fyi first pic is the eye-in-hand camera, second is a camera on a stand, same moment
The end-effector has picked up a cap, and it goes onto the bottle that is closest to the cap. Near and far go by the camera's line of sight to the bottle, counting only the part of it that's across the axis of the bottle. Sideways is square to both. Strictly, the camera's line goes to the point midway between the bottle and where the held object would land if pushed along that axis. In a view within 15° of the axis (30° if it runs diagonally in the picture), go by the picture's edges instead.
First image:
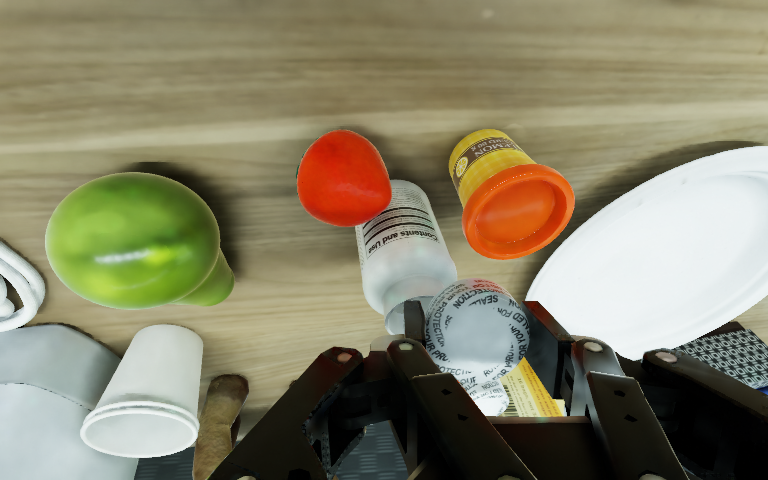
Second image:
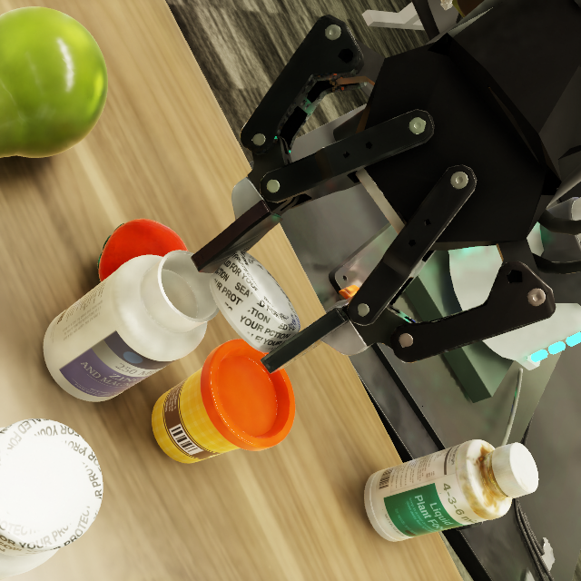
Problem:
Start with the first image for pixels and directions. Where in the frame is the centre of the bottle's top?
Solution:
(419, 319)
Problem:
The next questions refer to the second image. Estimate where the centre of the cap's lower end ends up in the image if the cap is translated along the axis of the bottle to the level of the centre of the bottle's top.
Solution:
(225, 323)
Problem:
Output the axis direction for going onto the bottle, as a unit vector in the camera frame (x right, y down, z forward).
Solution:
[-0.67, 0.40, 0.62]
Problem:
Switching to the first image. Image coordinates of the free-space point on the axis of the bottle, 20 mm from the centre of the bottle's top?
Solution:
(430, 358)
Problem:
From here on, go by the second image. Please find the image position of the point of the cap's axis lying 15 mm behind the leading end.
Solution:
(268, 293)
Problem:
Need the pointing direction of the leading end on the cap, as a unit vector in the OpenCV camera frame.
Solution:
[-0.77, 0.60, 0.21]
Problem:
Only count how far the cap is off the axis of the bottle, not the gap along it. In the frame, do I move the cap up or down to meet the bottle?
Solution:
up
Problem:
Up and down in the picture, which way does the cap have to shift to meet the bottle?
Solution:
Up
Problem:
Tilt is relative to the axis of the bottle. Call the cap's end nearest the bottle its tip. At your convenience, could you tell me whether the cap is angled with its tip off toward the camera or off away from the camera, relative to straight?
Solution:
Toward
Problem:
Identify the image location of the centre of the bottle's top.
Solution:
(191, 285)
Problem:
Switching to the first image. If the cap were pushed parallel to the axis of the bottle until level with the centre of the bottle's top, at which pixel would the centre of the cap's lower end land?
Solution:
(465, 303)
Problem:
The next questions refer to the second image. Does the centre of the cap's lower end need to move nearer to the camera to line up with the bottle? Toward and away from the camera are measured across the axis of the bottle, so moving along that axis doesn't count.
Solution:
yes
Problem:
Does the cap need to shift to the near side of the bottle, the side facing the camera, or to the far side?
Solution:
near
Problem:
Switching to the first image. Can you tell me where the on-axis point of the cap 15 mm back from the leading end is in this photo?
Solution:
(478, 337)
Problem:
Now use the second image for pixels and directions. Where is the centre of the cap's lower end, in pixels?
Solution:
(239, 315)
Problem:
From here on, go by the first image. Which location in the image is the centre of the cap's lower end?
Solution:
(471, 319)
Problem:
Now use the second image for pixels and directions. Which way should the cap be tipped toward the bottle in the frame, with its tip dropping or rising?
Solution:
rising
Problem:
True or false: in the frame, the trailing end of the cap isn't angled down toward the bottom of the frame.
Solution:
True
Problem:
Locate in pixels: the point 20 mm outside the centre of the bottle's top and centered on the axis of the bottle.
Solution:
(221, 264)
